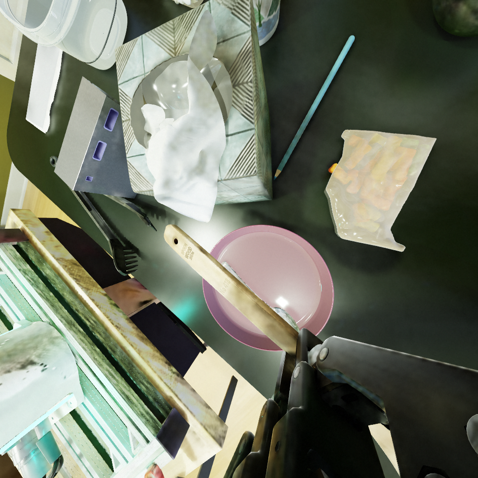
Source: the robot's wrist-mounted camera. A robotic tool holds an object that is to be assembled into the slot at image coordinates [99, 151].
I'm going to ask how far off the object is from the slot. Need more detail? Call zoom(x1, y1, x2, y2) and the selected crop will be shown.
zoom(20, 90, 300, 370)
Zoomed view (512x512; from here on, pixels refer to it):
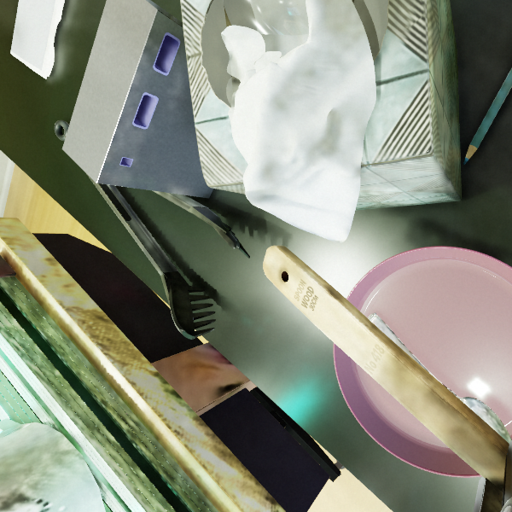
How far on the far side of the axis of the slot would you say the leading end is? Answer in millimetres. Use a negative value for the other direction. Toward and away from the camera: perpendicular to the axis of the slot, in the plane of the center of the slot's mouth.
-14.0
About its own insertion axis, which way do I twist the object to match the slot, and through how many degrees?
Clockwise, through 9 degrees.
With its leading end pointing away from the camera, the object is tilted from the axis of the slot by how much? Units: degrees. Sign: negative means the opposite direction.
15
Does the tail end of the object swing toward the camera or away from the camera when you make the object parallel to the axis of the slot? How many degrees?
15° away
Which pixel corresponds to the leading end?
(269,255)
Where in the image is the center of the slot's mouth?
(145,111)
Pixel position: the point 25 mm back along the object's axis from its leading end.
(294,279)
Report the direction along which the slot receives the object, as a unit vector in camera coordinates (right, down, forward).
[-0.75, -0.64, 0.15]
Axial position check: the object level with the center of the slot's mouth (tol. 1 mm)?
no
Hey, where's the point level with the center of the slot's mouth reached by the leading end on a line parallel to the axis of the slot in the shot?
(109,107)
